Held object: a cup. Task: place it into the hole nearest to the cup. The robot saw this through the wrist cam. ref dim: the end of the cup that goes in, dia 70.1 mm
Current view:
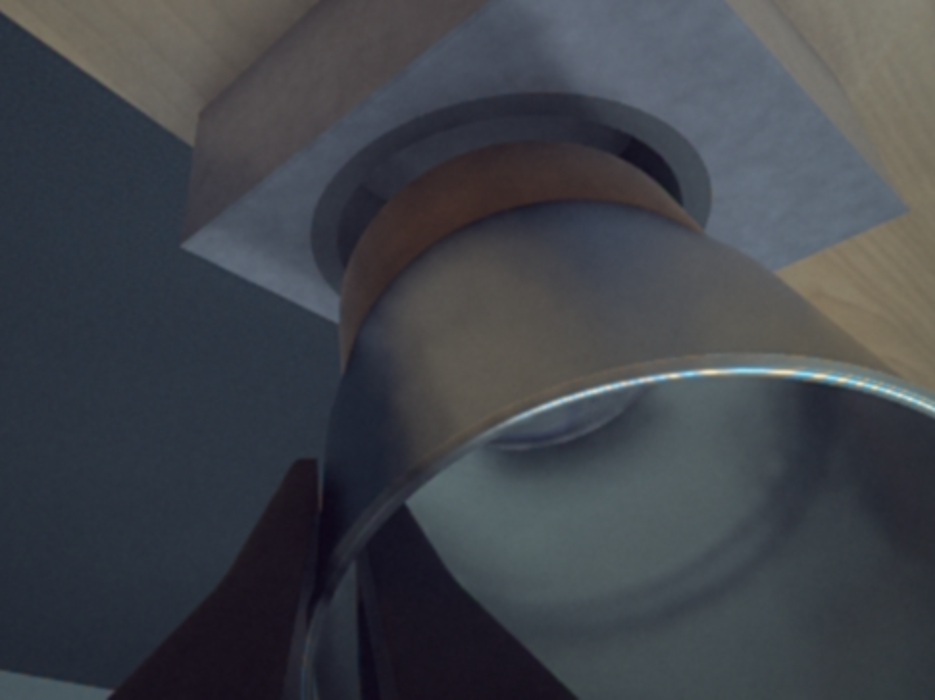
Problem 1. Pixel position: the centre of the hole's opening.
(505, 238)
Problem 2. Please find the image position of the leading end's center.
(519, 312)
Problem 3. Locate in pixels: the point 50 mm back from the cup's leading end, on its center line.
(591, 484)
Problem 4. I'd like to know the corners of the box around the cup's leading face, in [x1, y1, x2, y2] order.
[339, 138, 702, 459]
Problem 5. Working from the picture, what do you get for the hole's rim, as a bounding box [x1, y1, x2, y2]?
[336, 115, 682, 328]
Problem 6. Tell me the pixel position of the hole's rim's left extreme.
(341, 263)
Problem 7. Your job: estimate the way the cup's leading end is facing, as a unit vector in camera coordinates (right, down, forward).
[0.00, -0.39, 0.92]
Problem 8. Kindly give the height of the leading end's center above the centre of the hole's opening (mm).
23 mm
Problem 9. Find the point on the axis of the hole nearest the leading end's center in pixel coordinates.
(520, 330)
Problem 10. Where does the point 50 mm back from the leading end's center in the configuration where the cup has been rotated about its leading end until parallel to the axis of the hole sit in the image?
(562, 583)
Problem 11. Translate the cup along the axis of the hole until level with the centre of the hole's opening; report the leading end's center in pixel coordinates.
(504, 219)
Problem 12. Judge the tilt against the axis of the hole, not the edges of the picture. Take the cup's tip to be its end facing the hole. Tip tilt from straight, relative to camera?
28° away from the camera.
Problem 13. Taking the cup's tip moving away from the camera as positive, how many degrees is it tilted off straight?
28°
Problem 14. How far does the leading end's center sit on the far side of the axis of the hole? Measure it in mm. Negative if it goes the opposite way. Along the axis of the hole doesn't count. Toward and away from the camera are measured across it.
-7
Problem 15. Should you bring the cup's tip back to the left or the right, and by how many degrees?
The right, 7°
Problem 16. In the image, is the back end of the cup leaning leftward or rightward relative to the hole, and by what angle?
Rightward, 7°
